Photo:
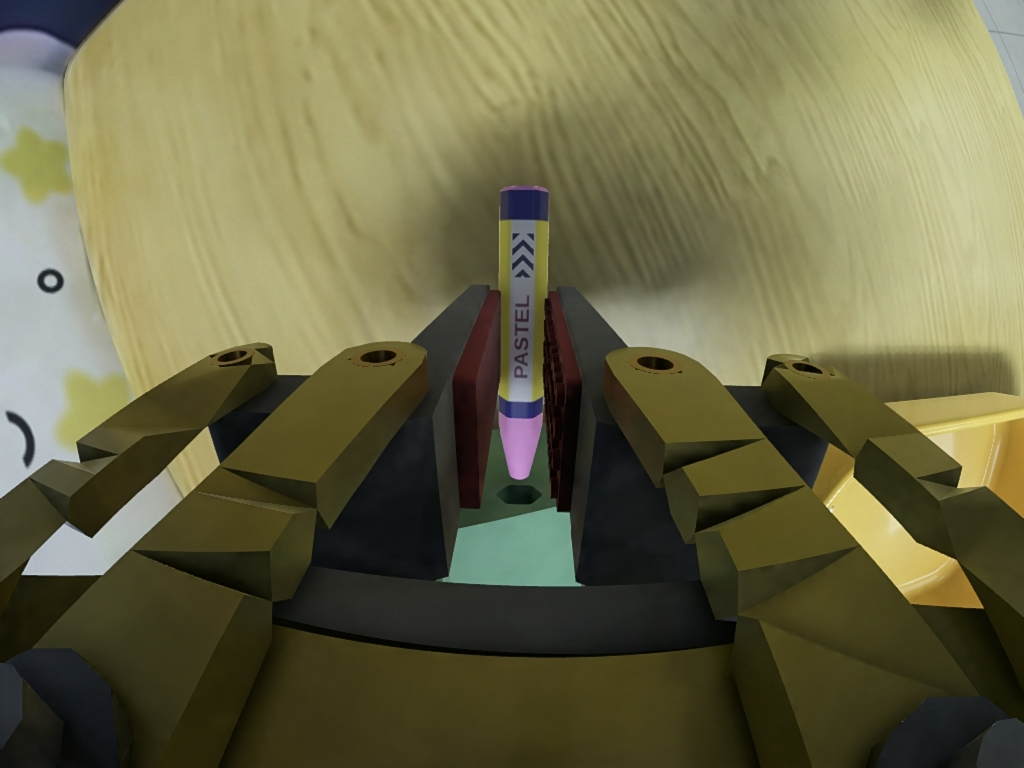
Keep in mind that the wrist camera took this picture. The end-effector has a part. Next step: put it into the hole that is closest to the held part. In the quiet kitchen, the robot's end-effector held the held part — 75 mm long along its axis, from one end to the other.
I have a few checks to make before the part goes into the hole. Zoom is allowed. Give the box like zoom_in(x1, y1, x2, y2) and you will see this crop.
zoom_in(410, 310, 640, 540)
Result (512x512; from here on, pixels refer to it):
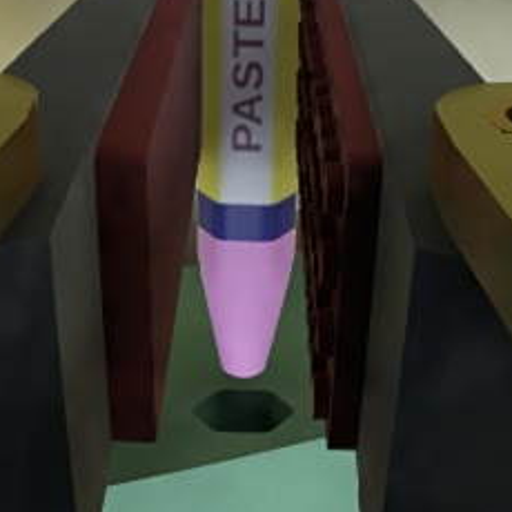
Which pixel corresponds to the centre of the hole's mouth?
[243, 410]
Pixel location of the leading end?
[243, 370]
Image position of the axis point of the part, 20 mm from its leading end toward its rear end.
[246, 220]
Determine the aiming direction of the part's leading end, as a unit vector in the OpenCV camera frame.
[-0.01, 0.95, 0.31]
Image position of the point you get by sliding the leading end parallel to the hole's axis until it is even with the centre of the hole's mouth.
[243, 399]
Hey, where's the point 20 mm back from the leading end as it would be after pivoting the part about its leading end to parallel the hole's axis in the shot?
[244, 215]
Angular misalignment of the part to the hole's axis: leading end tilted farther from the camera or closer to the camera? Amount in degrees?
4° farther
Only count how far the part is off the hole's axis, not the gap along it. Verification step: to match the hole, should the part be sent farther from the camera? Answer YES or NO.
NO
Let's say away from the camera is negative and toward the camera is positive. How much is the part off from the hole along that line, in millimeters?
-3 mm
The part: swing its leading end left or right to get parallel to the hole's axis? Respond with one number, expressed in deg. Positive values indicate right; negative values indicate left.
1
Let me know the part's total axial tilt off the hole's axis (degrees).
4
